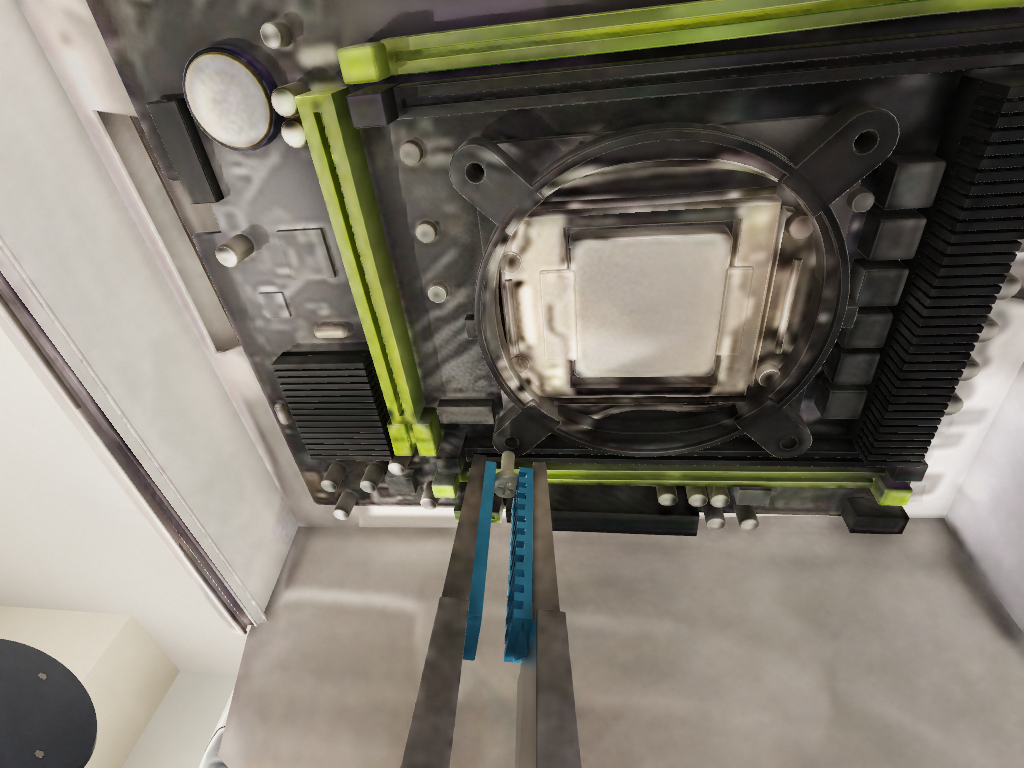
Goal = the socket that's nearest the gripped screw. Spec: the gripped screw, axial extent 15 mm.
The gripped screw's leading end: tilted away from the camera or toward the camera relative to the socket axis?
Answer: Away
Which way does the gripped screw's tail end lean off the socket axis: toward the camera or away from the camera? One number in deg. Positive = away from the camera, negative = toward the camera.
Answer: -6
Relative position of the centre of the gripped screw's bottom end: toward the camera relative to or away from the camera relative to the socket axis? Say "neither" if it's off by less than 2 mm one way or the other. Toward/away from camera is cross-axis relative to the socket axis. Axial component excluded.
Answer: Away
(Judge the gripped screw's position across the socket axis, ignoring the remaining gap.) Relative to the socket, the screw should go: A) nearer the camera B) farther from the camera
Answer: A
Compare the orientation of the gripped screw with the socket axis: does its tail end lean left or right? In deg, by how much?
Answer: Right, 4°
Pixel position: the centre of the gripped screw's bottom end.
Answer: (508, 455)
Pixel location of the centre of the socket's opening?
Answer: (511, 443)
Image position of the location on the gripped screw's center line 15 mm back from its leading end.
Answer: (506, 488)
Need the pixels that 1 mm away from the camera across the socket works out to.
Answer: 2.4
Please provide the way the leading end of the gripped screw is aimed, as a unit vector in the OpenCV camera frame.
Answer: [0.04, -0.51, 0.86]
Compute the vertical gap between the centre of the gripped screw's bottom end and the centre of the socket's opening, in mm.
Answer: 2.1 mm
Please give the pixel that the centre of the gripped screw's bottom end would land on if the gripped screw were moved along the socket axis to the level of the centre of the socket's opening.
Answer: (509, 450)
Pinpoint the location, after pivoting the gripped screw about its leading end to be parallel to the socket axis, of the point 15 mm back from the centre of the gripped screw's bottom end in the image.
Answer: (501, 491)
